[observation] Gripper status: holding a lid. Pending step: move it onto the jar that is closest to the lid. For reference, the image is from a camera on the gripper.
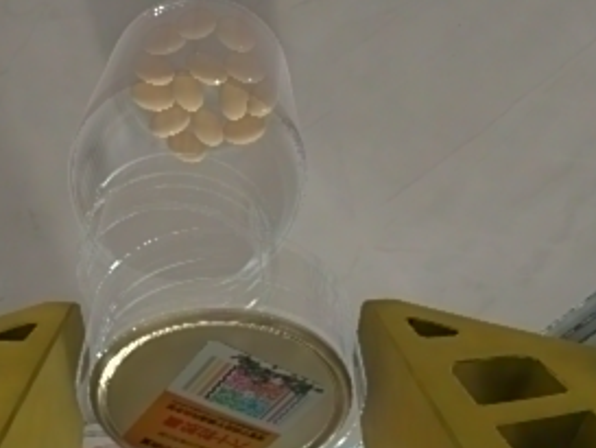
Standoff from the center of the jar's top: 14.2 mm
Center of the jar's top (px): [174, 283]
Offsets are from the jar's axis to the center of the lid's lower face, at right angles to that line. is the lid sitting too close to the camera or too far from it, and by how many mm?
too close to the camera, 2.8 mm
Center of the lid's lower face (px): [221, 332]
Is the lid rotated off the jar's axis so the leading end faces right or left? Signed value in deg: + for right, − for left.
-0.2
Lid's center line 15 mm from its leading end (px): [220, 408]
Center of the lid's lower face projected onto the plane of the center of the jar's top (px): [223, 273]
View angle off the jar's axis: 39.3°
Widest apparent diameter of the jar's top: 198 px
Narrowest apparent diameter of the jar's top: 152 px
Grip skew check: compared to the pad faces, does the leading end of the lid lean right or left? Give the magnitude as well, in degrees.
Right, 1.4°
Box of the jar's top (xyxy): [76, 199, 274, 353]
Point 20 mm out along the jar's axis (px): [164, 369]
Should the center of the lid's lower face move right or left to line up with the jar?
Left
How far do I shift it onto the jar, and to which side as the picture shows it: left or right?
8.0 mm to the left
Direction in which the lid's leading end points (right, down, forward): [0.01, -0.41, 0.91]
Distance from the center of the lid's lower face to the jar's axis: 8.4 mm
